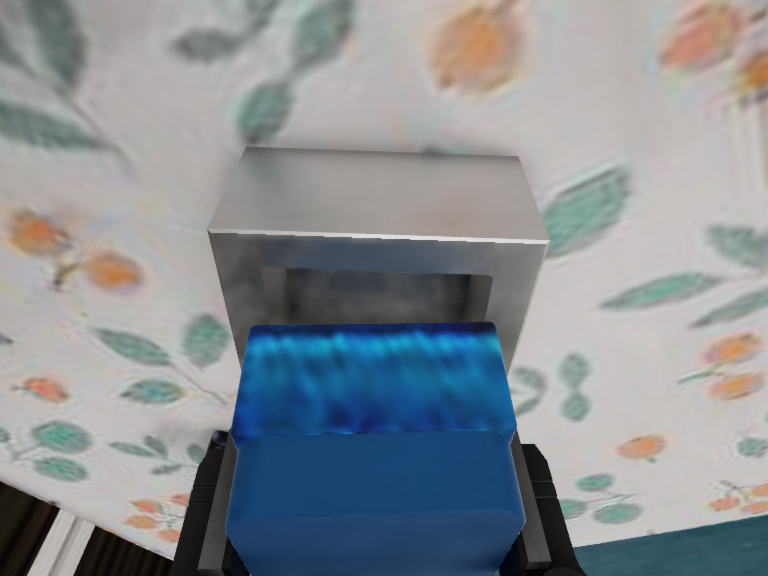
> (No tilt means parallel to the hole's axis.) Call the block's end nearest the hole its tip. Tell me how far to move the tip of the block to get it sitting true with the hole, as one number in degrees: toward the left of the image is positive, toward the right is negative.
-3.2°
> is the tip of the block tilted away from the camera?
no
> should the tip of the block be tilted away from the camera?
yes
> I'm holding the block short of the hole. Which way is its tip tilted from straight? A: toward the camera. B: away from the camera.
A
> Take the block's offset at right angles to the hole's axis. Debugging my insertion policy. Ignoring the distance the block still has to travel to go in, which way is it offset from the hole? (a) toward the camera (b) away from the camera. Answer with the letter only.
b
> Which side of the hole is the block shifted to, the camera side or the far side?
The far side, 1 mm.
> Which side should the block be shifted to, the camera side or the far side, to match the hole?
The camera side, 1 mm.
